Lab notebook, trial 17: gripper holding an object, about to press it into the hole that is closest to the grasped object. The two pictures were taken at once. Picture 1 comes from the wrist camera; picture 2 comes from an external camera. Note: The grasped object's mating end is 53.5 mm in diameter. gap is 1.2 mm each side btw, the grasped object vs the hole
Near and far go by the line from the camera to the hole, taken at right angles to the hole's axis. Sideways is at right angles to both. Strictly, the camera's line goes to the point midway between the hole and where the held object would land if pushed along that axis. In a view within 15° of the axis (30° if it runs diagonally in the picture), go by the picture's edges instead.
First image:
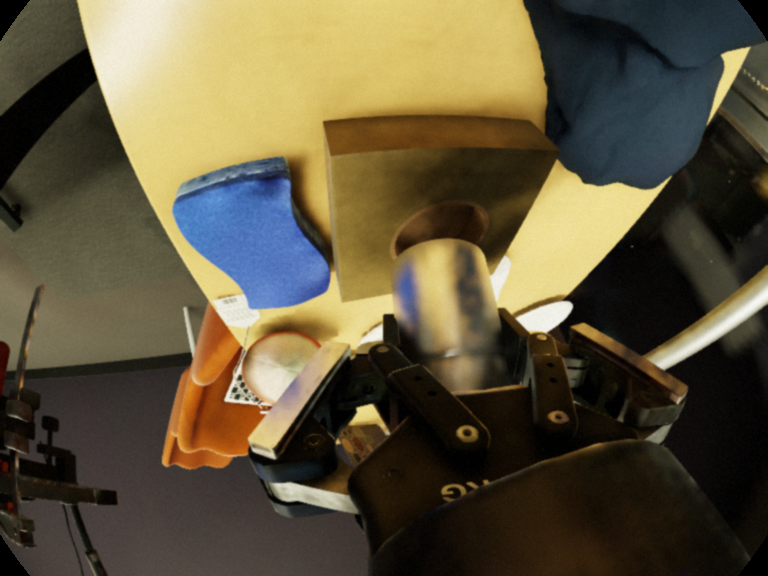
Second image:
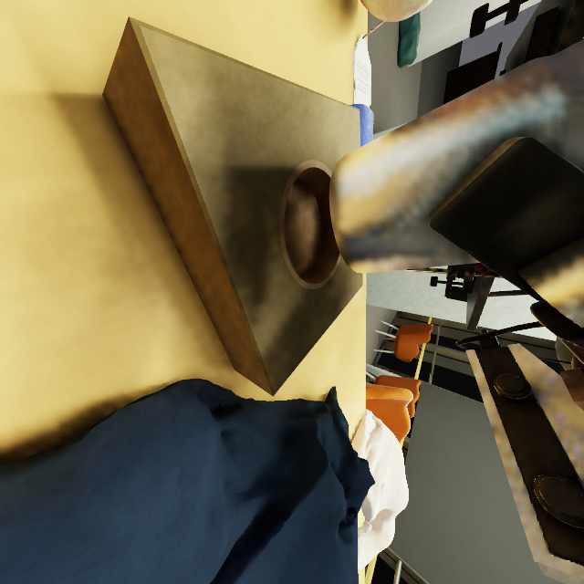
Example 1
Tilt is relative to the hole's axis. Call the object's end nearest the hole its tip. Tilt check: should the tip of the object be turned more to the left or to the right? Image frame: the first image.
left
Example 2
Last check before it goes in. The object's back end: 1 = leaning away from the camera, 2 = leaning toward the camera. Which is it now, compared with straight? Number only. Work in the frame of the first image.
1
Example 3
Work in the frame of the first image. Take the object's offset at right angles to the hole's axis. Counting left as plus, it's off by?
7.0 mm
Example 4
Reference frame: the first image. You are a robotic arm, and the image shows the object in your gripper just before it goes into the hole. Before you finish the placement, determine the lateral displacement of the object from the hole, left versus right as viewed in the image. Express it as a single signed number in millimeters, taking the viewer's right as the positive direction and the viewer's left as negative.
-7.0 mm
